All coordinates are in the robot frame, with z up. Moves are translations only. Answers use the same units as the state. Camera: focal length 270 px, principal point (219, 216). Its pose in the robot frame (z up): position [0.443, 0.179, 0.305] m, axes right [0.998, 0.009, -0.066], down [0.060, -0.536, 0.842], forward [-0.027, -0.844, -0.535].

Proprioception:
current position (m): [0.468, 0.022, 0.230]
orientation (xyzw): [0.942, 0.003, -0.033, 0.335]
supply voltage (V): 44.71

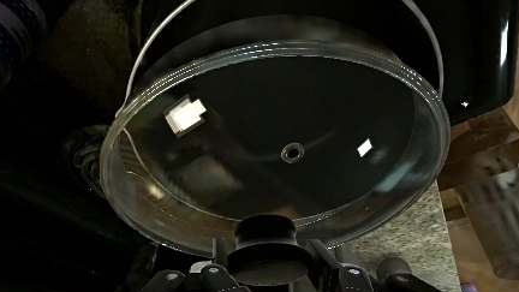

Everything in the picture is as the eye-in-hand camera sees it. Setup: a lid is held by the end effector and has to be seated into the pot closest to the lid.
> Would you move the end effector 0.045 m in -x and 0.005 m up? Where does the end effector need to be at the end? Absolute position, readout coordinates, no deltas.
[0.423, 0.022, 0.235]

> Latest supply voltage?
44.71 V
